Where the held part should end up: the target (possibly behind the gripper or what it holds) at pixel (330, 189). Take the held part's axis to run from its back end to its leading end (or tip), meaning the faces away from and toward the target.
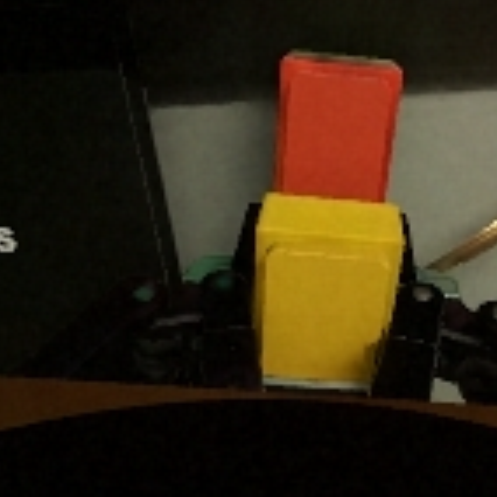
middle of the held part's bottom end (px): [321, 309]
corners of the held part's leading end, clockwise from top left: [264, 192], [399, 204], [367, 405], [257, 395]
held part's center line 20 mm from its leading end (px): [318, 355]
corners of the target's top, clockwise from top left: [287, 70], [394, 81], [366, 291], [273, 282]
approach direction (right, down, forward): [0.03, -0.43, 0.90]
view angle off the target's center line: 14 degrees
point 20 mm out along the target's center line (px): [328, 209]
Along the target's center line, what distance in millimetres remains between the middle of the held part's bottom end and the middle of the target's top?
Can't tell exactly from nearly end-on: about 6 to 25 mm. A side view would help.
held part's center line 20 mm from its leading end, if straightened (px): [318, 345]
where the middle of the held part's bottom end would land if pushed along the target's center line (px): [323, 280]
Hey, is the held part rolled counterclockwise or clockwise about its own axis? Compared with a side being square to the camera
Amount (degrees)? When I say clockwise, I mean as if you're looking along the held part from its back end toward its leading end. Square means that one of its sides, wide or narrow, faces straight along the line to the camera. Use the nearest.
clockwise, 1 degree
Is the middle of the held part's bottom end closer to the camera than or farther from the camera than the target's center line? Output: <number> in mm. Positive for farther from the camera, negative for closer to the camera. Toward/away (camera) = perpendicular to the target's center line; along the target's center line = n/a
+27.3
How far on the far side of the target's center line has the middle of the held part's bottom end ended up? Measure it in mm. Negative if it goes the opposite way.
+27.3
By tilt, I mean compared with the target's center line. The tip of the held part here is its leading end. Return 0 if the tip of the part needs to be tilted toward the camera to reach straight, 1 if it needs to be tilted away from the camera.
1
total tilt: 8 degrees
